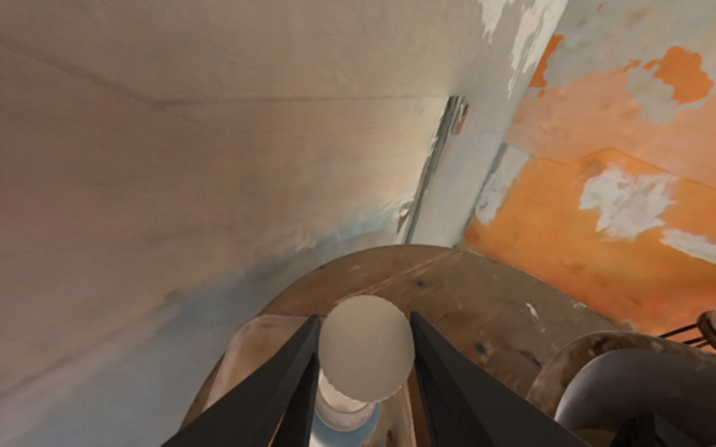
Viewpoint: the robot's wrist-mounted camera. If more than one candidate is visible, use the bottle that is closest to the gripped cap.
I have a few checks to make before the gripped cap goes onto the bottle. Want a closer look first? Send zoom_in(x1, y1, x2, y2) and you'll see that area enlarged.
zoom_in(300, 240, 480, 420)
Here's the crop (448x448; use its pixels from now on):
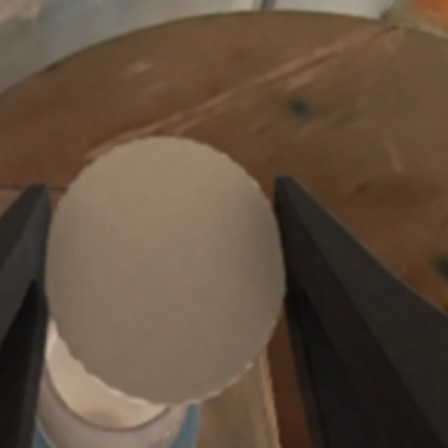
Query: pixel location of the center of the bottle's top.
[118, 338]
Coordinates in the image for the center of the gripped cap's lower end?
[164, 269]
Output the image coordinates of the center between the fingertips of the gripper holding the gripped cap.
[161, 206]
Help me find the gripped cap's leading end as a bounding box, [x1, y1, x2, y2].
[55, 160, 277, 406]
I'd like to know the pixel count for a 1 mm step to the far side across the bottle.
5.1
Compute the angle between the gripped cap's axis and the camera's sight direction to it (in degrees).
11
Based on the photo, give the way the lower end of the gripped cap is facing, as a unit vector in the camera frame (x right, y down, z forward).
[0.05, 0.62, 0.78]
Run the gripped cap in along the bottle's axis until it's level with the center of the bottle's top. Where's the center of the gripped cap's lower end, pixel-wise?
[145, 339]
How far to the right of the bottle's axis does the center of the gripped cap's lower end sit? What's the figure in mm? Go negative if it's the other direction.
6
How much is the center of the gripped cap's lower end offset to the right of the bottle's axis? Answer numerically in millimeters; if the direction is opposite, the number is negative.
6
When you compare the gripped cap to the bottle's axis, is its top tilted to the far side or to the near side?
Near side
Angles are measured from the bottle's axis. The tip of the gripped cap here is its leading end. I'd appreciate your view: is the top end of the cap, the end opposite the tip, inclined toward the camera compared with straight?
Yes
